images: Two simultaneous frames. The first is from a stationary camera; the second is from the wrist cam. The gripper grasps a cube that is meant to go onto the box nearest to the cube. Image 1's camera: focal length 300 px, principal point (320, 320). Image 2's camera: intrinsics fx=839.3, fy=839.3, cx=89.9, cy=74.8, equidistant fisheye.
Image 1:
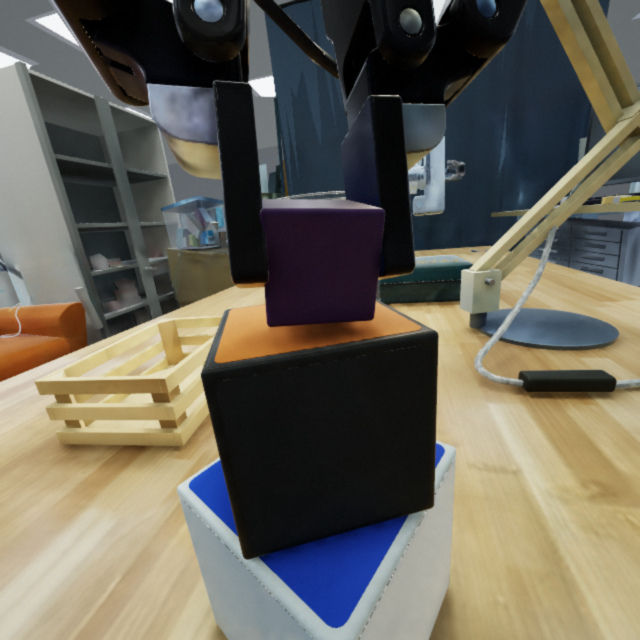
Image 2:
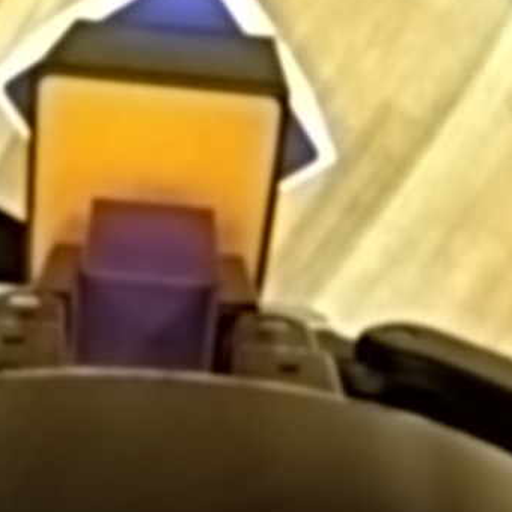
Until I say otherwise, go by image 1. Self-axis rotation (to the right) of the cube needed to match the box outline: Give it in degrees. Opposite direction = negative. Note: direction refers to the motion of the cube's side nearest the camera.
+2
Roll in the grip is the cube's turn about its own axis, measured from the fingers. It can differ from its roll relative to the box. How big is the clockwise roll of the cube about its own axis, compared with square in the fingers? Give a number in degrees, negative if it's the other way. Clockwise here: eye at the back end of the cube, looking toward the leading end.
+2
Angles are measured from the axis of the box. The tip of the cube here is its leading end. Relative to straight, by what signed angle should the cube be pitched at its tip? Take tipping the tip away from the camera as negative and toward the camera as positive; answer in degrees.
+9°
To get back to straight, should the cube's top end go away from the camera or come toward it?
Away
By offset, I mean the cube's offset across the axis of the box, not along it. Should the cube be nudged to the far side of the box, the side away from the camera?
Yes
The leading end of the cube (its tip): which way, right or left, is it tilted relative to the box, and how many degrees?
Left, 6°
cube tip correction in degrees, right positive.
6
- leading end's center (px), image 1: (313, 304)
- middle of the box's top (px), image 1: (307, 317)
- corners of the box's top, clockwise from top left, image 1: (223, 308), (362, 289), (441, 330), (198, 371)
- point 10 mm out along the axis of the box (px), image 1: (303, 284)
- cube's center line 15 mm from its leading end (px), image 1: (314, 247)
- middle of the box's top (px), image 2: (149, 199)
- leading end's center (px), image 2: (147, 250)
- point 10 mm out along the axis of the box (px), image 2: (145, 218)
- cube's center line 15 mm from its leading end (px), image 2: (145, 295)
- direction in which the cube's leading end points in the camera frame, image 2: [0.08, -0.42, 0.91]
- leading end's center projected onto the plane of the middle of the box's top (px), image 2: (149, 237)
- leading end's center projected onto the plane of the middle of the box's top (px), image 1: (315, 325)
